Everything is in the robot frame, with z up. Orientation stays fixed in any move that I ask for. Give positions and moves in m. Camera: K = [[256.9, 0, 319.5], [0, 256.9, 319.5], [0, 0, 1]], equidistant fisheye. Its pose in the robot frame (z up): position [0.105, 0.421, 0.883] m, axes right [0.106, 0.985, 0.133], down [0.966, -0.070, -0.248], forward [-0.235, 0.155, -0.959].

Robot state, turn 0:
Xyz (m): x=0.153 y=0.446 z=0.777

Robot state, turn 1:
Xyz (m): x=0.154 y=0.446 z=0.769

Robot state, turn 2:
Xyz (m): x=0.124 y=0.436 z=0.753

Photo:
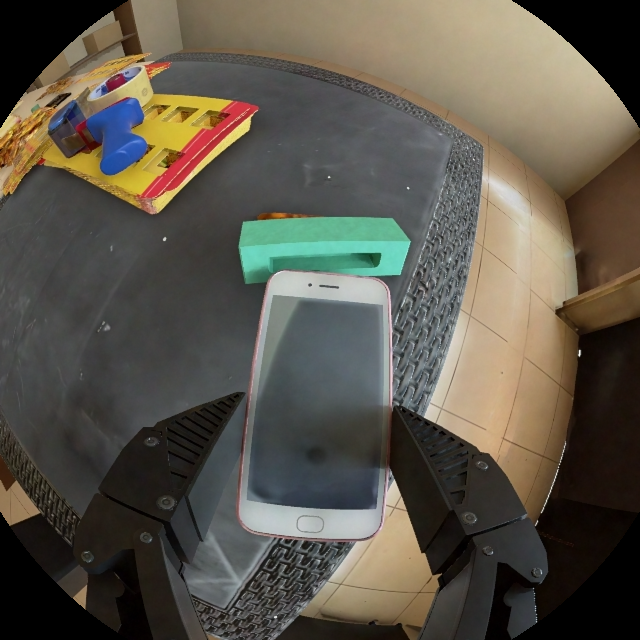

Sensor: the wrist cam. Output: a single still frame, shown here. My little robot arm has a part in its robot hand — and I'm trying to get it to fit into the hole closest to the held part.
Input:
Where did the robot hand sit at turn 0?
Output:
x=0.153 y=0.446 z=0.777

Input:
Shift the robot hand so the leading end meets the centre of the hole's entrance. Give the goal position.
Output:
x=0.113 y=0.436 z=0.750
